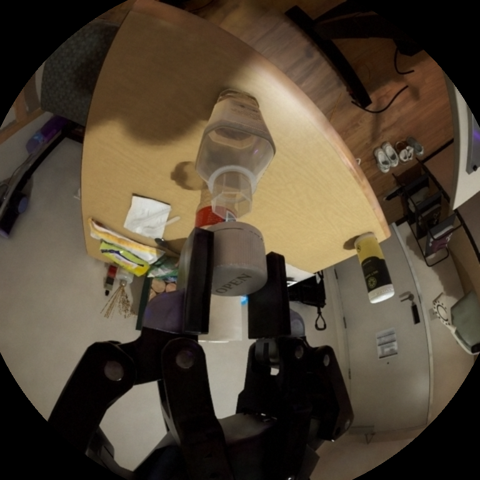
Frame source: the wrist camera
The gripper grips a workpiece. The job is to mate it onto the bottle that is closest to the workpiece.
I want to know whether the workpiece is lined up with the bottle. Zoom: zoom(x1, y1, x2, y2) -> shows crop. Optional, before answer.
zoom(140, 150, 310, 320)
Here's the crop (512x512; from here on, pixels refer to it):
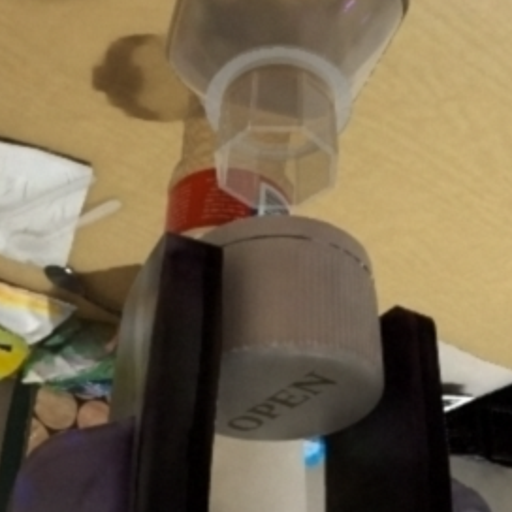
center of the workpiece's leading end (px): (274, 282)
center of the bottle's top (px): (276, 170)
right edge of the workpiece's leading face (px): (371, 281)
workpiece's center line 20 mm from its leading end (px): (278, 397)
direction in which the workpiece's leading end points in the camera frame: [-0.06, -0.78, 0.63]
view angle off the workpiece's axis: 52°
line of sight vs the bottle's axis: 46°
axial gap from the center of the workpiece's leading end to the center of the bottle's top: 2.98 cm
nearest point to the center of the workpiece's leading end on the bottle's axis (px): (273, 301)
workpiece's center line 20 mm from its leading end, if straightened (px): (272, 403)
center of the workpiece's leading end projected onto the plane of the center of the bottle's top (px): (277, 150)

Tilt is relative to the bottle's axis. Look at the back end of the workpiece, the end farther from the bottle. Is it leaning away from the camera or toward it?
Toward it

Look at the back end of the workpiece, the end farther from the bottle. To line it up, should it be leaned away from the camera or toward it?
Away

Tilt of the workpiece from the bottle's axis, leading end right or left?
left

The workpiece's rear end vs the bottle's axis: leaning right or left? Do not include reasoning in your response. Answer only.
right

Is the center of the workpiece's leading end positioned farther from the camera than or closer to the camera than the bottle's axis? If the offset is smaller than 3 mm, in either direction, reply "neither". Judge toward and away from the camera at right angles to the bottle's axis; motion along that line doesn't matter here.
closer

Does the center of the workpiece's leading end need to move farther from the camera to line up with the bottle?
yes
